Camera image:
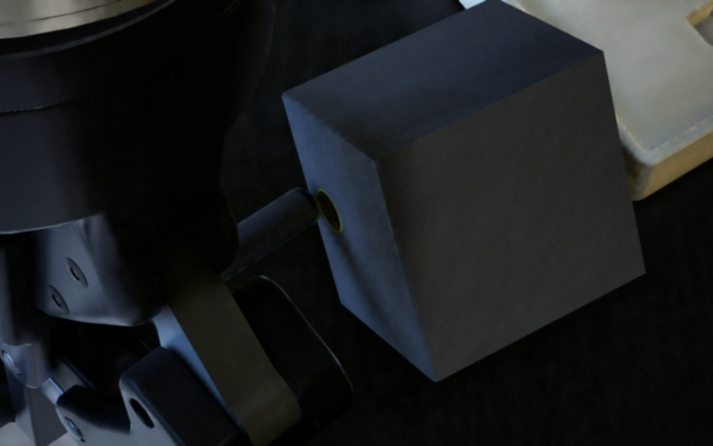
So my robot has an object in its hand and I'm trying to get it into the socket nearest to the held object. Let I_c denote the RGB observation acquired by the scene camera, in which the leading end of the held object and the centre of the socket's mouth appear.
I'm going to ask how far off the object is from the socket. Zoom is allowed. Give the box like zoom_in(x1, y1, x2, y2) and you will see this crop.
zoom_in(180, 110, 380, 310)
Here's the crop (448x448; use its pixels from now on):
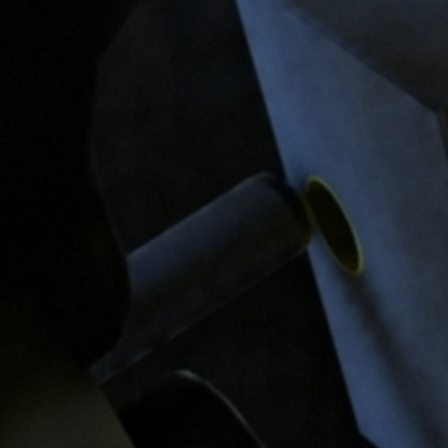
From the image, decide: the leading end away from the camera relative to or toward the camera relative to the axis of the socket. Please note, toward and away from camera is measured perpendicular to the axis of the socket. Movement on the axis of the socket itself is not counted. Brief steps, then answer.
Leading end at [300, 199], socket at [333, 225]
Gap along the axis ≈ 1.0 mm
Pushed straight in, it lands at [310, 195]
Its miss has a component of 8.0 px away from the camera
Scale that way ≈ 3.17 px/mm
Offset = 8.0 / 3.17 = 2.5 mm
Answer: Away
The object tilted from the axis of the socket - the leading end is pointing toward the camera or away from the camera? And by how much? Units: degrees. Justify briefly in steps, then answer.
If it were straight, the object would be seen about 73° from end-on
It's seen about 63° from end-on
Its tail end leans 73 - 63 = 10° toward the camera, so its leading end points away from the camera
Answer: 10° away
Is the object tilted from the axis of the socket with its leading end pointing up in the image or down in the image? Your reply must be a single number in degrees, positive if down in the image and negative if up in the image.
-7
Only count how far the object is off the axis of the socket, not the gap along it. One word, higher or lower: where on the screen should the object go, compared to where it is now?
lower
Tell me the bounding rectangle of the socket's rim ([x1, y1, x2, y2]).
[308, 179, 359, 271]
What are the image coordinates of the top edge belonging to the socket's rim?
[311, 180]
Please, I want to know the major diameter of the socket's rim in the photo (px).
100
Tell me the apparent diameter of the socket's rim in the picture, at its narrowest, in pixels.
30
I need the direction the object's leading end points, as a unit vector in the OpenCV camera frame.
[0.74, -0.49, 0.47]
